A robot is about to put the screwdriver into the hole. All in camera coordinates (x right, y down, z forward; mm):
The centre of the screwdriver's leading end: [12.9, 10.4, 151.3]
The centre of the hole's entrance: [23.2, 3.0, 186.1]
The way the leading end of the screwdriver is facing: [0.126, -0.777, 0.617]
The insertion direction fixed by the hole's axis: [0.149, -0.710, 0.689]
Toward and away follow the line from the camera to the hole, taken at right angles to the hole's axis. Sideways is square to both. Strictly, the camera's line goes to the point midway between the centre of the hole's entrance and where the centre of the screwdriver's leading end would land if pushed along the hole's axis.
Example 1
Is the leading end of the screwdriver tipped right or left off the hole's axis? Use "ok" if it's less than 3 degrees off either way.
ok

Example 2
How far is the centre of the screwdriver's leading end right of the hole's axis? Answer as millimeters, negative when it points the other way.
-6

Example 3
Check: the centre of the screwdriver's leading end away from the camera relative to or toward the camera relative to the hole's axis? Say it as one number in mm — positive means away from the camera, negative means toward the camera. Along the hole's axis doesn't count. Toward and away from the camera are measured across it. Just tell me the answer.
-20

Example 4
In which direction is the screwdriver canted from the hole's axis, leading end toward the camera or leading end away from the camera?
Toward
